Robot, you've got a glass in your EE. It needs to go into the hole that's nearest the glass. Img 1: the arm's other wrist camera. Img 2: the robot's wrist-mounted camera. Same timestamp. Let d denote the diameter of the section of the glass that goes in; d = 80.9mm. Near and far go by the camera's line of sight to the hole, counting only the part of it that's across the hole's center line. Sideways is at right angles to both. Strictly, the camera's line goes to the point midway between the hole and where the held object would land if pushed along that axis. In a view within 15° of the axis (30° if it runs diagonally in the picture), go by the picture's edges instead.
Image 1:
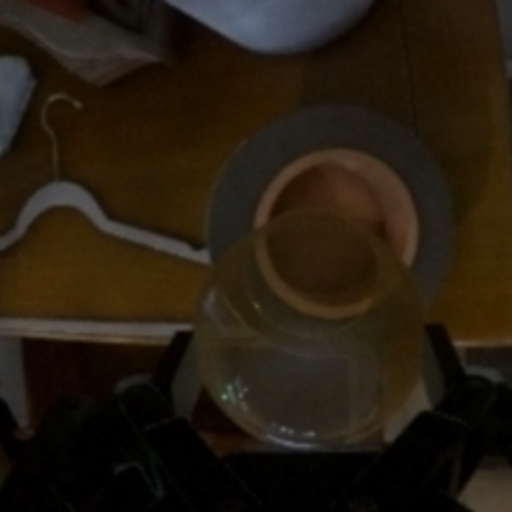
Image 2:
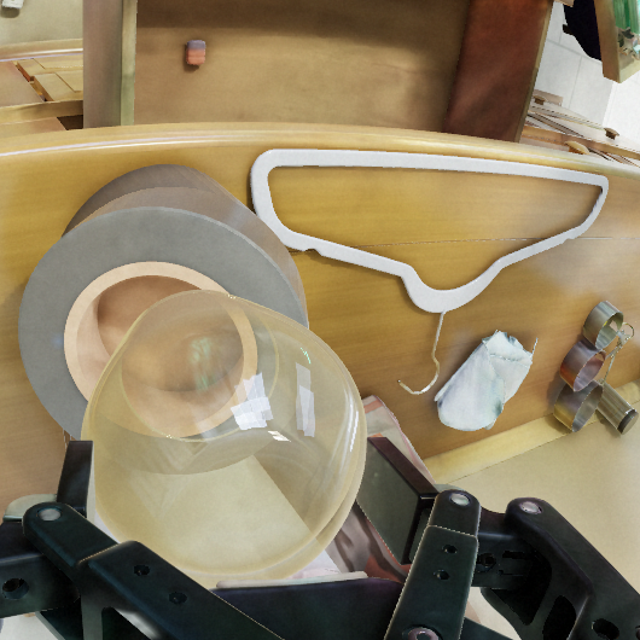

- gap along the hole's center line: 35 mm
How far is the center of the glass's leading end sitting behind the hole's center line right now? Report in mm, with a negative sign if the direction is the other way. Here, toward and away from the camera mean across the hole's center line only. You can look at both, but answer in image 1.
-13
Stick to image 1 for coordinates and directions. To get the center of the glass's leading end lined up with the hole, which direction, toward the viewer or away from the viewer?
away
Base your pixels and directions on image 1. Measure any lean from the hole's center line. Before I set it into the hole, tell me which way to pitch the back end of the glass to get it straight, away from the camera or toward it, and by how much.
Away from the camera by 7°
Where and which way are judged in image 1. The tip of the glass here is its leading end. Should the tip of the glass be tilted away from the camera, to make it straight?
No
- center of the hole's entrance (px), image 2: (158, 356)
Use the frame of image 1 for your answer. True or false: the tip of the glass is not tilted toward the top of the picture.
False
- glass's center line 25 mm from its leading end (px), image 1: (311, 292)
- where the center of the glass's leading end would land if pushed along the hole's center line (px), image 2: (208, 334)
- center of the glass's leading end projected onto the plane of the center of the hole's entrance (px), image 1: (298, 264)
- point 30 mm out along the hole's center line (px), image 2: (145, 386)
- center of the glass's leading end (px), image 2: (199, 368)
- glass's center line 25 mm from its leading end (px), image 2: (207, 391)
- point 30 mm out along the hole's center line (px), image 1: (354, 240)
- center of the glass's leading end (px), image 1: (312, 274)
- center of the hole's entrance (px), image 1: (339, 234)
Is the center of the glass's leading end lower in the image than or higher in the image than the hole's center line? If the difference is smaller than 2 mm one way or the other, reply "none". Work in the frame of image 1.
lower
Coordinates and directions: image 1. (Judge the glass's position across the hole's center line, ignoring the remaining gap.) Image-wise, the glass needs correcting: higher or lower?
Higher
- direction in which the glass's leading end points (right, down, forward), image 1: [-0.01, -0.30, 0.95]
